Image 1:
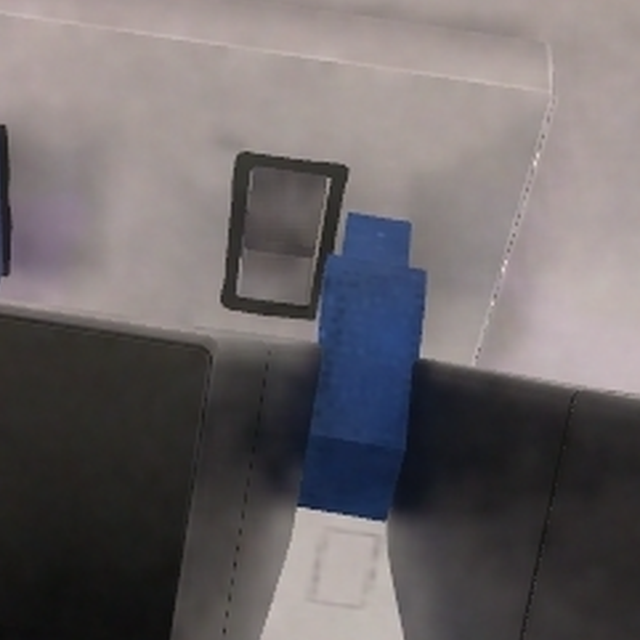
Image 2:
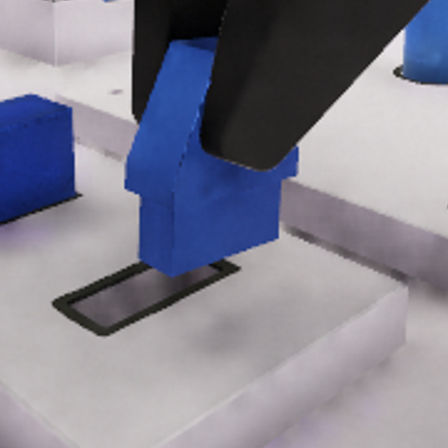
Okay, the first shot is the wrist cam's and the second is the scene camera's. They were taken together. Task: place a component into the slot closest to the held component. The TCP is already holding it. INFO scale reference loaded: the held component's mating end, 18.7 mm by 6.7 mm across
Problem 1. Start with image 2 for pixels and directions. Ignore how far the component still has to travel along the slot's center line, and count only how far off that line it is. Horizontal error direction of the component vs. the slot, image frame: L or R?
R
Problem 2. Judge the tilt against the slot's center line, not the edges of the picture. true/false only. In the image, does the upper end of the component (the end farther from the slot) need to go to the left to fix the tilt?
true
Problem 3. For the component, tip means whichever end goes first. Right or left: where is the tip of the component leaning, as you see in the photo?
left
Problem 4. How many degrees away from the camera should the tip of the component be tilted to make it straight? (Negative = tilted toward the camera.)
4°
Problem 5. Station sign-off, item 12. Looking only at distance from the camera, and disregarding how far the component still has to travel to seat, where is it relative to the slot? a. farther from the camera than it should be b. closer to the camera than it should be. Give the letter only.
b
